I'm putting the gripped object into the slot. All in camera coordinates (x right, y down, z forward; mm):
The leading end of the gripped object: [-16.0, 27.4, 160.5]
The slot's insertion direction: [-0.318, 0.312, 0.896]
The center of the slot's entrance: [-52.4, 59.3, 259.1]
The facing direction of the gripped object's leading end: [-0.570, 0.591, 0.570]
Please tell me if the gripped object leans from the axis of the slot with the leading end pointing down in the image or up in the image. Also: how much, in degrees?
down, 21.8°

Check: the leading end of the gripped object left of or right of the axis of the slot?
right

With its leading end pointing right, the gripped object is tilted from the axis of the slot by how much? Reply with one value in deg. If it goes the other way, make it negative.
-17.9

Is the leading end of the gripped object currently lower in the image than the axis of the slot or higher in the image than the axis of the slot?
lower
